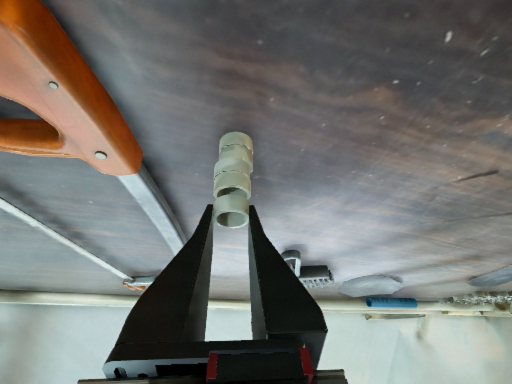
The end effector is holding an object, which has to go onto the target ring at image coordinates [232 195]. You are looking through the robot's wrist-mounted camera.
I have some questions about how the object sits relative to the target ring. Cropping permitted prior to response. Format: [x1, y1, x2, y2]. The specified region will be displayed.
[200, 160, 300, 260]
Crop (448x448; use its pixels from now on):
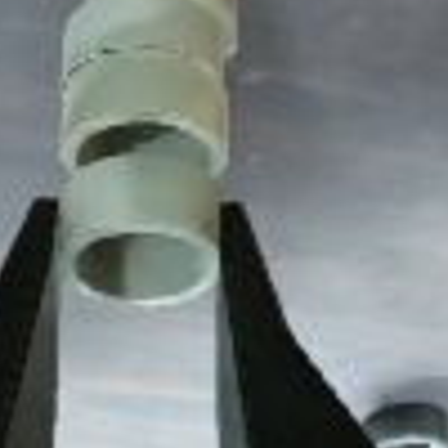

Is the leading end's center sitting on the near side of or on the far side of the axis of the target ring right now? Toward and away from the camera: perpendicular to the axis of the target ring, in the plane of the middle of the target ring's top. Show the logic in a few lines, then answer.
Leading end at (142, 198), target ring at (144, 159)
Gap along the axis ≈ 1.3 mm
Pushed straight on, it lands at (143, 190)
Its miss has a component of 30.5 px to the far side
Scale that way ≈ 4.03 px/mm
Offset = 30.5 / 4.03 = 7.6 mm
Answer: far side

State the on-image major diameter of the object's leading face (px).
162 px

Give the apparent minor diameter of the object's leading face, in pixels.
88 px

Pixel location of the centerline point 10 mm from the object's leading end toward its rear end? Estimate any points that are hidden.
(141, 265)

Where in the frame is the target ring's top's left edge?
(59, 158)

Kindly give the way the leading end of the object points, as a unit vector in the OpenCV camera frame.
[-0.03, -0.81, 0.58]

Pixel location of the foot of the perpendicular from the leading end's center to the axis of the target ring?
(144, 168)
